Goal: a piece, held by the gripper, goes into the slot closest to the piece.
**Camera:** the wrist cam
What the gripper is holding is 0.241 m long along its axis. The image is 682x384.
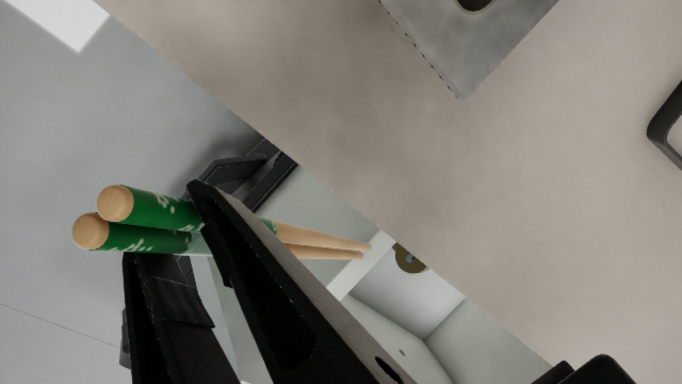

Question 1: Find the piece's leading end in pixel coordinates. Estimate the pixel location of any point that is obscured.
(364, 251)
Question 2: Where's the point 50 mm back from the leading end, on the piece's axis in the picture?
(345, 249)
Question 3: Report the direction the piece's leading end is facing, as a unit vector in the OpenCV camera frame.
[0.25, 0.14, 0.96]
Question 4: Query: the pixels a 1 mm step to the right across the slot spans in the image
1.1
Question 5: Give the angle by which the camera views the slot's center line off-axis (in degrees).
10°
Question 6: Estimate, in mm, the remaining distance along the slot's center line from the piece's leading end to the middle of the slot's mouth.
Can't tell exactly when looking along the axis: about 95 to 141 mm. A look from the side would help.
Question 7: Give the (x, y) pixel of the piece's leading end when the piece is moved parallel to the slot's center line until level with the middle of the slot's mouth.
(402, 254)
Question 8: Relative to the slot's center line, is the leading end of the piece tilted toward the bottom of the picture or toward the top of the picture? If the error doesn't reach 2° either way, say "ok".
ok
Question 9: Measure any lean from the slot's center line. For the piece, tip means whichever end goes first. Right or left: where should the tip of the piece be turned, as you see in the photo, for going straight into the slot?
right
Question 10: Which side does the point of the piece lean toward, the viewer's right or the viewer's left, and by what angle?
The viewer's left, 4°
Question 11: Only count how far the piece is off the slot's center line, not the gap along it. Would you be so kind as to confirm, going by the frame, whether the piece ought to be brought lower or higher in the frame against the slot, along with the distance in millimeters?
Lower, 1.6 mm
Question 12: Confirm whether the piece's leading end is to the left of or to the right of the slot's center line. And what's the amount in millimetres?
left, 8.3 mm
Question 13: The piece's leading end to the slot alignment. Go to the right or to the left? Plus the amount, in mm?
right, 8.3 mm
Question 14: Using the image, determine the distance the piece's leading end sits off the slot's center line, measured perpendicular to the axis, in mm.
8.4 mm
